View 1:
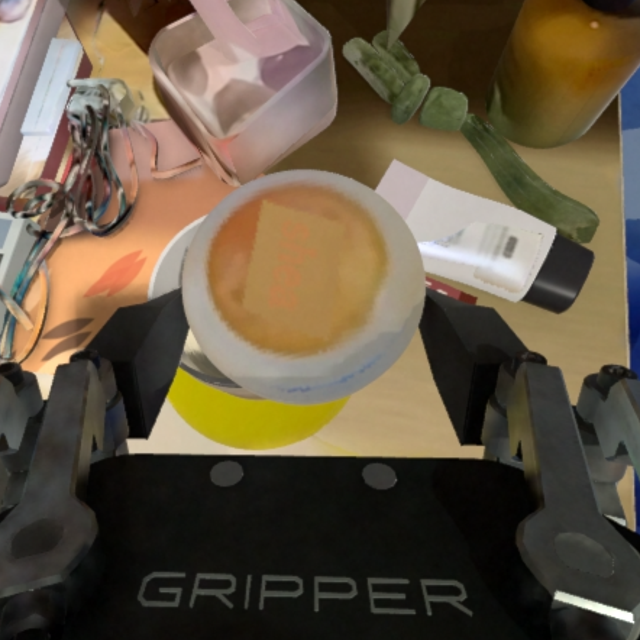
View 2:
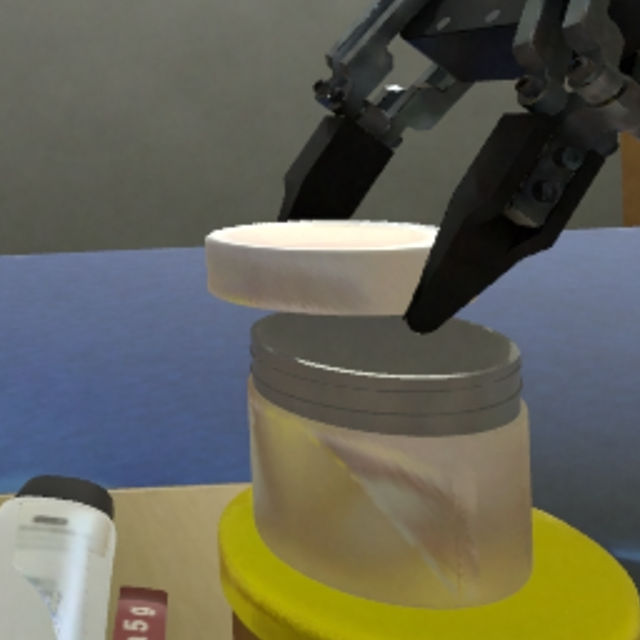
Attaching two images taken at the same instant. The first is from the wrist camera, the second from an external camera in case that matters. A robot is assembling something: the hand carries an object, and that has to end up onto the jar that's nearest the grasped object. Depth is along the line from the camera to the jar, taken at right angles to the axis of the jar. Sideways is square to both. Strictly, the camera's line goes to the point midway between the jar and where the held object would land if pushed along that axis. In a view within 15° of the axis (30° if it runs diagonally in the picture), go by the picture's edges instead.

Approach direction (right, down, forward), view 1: [0.12, 0.28, 0.95]
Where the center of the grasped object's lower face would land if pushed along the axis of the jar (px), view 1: (303, 298)
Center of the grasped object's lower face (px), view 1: (302, 292)
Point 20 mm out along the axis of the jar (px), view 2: (373, 261)

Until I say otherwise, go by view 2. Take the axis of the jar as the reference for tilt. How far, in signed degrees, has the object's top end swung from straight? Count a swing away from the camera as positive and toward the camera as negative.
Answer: +4°

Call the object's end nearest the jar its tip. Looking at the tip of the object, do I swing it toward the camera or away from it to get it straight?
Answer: Away
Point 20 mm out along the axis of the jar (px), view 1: (222, 270)

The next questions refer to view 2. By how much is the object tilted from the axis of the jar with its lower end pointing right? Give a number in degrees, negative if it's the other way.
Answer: 2

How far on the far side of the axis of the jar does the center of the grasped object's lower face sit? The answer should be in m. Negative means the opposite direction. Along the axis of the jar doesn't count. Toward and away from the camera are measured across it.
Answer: 0.021
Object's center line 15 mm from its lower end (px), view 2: (332, 237)
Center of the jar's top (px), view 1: (236, 290)
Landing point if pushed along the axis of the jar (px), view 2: (337, 313)
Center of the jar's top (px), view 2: (377, 337)
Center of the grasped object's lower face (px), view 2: (336, 290)
